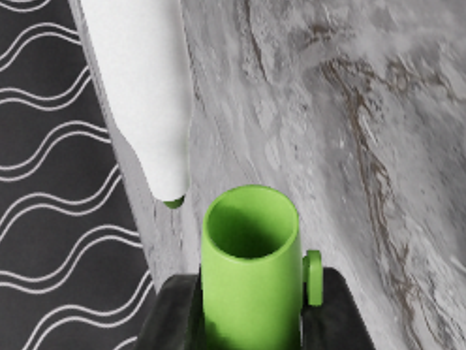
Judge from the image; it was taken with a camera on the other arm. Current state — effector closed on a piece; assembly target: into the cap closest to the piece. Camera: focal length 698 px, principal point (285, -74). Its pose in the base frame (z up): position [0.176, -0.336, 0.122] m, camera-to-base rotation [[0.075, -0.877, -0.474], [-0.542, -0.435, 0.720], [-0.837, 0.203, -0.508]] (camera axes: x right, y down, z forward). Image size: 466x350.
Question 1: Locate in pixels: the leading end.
(175, 206)

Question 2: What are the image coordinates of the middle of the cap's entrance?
(251, 221)

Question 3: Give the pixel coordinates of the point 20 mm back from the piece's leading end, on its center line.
(142, 50)

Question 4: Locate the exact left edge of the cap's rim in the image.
(208, 226)

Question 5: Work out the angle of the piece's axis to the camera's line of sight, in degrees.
45°

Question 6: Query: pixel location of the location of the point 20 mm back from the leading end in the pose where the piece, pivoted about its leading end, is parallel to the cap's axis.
(160, 50)

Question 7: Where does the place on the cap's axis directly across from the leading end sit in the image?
(249, 186)

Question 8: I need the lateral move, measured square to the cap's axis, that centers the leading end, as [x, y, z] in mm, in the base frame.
[0.5, -1.9, -8.0]

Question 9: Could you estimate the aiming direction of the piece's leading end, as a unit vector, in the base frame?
[-0.99, -0.13, -0.11]

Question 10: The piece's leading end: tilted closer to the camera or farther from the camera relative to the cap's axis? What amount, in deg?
closer, 1°

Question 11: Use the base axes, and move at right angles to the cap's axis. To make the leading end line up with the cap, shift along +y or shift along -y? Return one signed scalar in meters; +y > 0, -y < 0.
-0.0019

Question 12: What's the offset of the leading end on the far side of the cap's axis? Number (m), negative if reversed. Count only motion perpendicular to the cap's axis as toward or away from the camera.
-0.0016

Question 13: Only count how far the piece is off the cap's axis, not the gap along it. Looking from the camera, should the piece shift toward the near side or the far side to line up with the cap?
Far side

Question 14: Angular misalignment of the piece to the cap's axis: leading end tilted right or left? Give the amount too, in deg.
right, 5°

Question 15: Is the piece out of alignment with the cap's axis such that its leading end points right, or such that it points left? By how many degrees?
right, 5°

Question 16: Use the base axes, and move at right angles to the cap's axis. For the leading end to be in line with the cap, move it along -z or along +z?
-z

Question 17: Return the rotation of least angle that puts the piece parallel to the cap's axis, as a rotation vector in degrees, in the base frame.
[0, 4, -3]
